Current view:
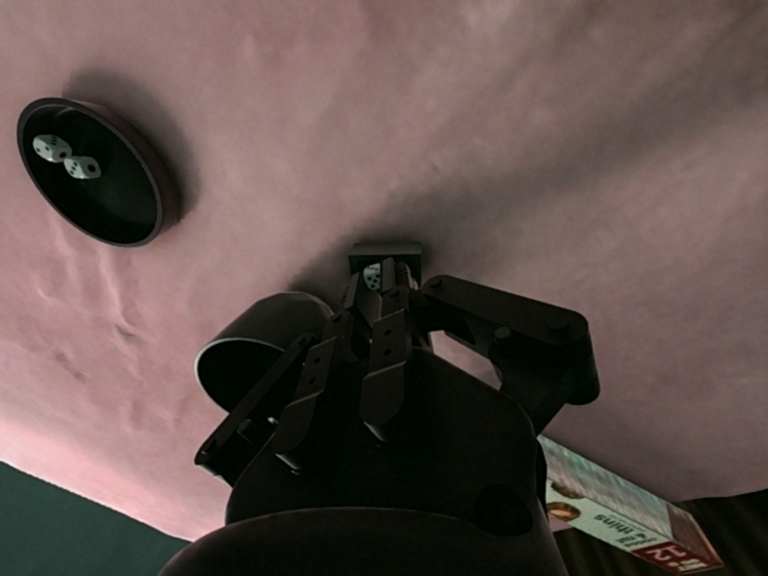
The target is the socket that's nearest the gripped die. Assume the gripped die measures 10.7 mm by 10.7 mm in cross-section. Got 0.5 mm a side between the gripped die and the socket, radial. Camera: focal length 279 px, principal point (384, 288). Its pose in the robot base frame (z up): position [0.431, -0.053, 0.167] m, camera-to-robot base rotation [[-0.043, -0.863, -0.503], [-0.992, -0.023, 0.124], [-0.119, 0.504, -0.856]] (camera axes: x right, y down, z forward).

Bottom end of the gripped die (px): (375, 272)
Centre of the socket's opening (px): (370, 271)
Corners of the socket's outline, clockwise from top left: (359, 262), (378, 262), (380, 279), (361, 279)
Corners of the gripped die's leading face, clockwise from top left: (364, 266), (381, 261), (387, 276), (370, 282)
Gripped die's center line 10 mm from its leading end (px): (375, 280)
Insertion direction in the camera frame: [0.12, -0.50, 0.86]
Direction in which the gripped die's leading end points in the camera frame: [0.01, -0.52, 0.85]
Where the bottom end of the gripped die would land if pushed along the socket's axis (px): (376, 269)
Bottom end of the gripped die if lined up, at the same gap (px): (369, 274)

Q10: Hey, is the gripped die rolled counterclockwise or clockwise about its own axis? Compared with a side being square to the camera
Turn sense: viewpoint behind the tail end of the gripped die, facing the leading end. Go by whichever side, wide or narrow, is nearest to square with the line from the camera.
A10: Counterclockwise

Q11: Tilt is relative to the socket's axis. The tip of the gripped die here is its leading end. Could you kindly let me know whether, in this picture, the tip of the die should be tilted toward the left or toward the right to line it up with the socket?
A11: The tip should be tilted toward the right.

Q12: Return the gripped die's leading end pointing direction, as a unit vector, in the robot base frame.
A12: [0.02, 0.11, -0.99]

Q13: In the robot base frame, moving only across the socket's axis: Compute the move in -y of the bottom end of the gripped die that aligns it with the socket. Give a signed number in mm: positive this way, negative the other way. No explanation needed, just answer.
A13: -4.1

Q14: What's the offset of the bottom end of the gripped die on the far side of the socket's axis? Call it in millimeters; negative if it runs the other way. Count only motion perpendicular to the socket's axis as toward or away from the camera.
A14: -2.8

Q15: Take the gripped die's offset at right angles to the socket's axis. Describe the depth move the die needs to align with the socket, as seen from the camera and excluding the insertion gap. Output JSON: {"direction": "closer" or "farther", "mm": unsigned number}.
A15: {"direction": "farther", "mm": 2.8}

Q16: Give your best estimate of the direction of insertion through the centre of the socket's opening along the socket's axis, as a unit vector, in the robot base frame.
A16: [0.00, 0.00, -1.00]

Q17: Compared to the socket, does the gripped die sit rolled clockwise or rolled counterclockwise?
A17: Counterclockwise

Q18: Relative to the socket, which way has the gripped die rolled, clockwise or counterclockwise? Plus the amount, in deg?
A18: Counterclockwise, 15°

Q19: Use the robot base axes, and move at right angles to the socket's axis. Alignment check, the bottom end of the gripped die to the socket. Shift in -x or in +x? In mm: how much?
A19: -x, 1.4 mm
